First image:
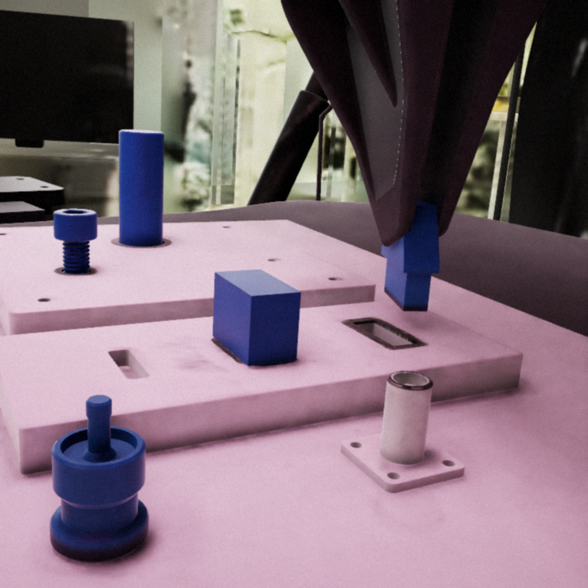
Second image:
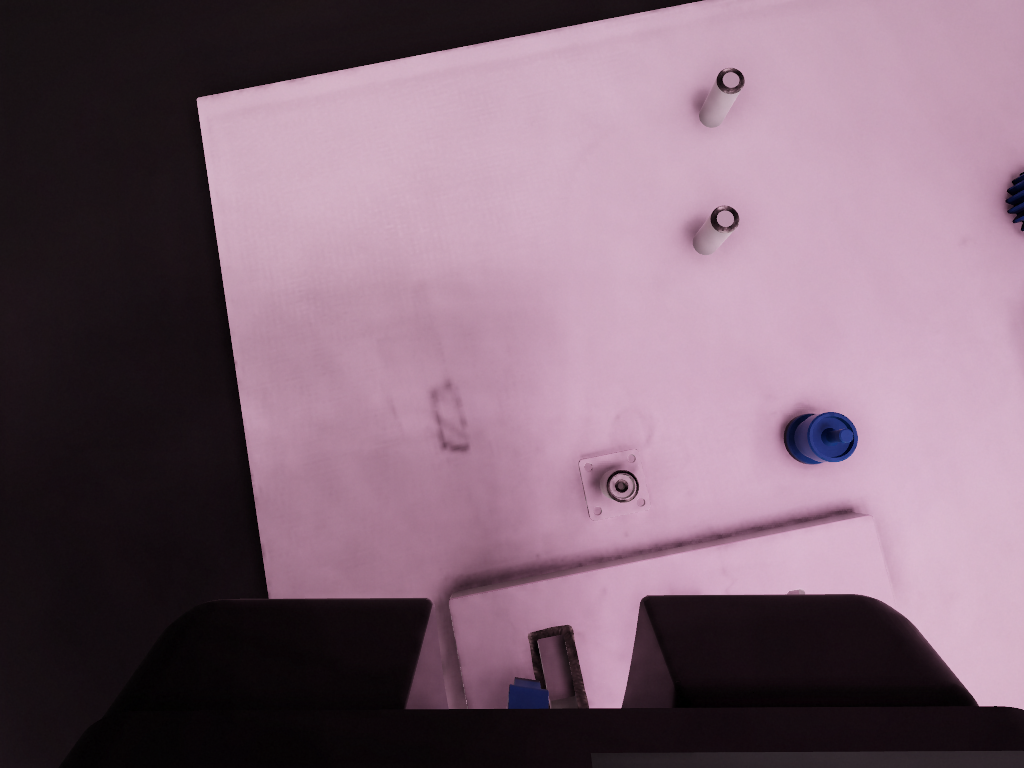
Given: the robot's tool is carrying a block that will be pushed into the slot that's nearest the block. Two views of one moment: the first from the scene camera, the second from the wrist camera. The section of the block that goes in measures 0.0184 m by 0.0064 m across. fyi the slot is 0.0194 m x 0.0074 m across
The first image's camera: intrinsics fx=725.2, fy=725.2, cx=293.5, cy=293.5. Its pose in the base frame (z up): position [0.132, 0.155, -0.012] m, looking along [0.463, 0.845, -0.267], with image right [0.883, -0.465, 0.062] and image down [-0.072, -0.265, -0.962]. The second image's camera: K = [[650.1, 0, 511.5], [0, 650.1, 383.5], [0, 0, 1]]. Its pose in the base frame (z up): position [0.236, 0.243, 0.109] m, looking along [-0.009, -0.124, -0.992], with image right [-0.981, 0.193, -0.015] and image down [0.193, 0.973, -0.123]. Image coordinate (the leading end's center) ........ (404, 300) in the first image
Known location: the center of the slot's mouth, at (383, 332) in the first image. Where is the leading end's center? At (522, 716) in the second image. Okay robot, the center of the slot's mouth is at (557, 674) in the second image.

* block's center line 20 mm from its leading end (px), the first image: (412, 227)
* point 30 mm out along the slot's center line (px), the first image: (395, 215)
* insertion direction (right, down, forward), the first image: [-0.06, 0.96, 0.27]
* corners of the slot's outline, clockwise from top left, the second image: (536, 639), (564, 633), (579, 709), (551, 715)
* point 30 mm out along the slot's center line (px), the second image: (565, 718)
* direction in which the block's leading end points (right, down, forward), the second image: [0.00, 0.13, 0.99]
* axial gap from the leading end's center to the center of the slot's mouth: 5.6 mm
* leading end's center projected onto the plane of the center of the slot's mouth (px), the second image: (522, 708)
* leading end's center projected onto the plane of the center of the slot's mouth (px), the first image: (402, 321)
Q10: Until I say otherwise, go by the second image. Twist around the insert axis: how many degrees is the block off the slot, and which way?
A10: 19.1°, clockwise
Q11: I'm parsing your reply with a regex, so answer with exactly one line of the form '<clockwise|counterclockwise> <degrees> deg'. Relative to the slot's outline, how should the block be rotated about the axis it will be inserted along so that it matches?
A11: counterclockwise 19.1 deg
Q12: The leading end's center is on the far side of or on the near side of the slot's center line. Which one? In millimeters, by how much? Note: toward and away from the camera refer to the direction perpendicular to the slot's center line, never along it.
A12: far side, 7.8 mm
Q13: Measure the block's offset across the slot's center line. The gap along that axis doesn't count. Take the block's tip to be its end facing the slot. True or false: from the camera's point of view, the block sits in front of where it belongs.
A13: False
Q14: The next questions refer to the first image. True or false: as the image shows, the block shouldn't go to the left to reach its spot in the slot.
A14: False
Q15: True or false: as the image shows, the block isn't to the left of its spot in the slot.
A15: True
